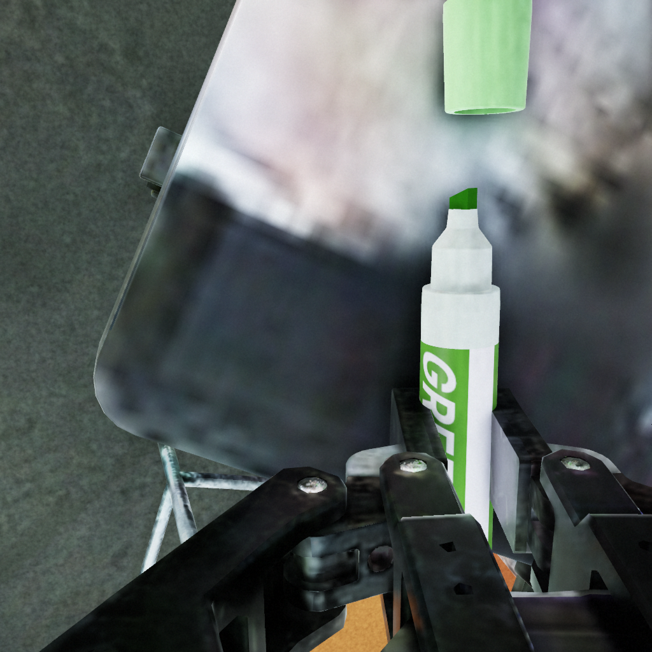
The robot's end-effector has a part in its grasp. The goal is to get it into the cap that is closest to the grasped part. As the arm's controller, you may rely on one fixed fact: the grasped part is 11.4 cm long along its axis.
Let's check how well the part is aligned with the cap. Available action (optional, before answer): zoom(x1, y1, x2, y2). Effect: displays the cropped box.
zoom(330, 90, 600, 360)
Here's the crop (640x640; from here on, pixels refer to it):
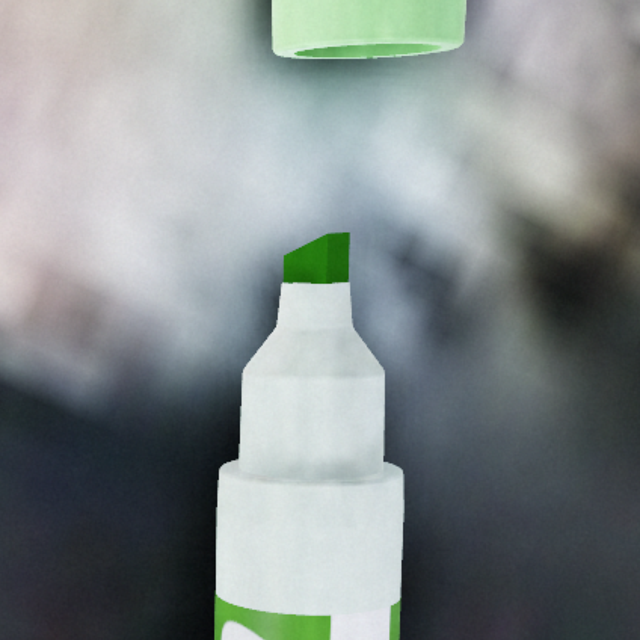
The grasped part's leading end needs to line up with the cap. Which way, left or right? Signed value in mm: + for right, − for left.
+3.7
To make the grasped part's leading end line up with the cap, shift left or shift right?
Right
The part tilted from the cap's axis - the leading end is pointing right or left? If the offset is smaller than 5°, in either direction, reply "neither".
neither
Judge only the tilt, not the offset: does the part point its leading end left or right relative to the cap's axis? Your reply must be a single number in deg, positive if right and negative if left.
+1
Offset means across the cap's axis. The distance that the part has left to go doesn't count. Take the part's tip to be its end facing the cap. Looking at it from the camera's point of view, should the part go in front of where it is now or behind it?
behind
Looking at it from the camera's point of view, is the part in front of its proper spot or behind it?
front
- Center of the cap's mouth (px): (367, 50)
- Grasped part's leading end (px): (322, 232)
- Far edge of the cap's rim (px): (366, 56)
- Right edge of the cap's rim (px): (442, 47)
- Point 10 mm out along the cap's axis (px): (364, 161)
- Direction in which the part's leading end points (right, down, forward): [-0.02, -0.98, -0.22]
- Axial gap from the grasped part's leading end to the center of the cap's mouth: 16.3 mm
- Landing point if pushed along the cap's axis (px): (325, 43)
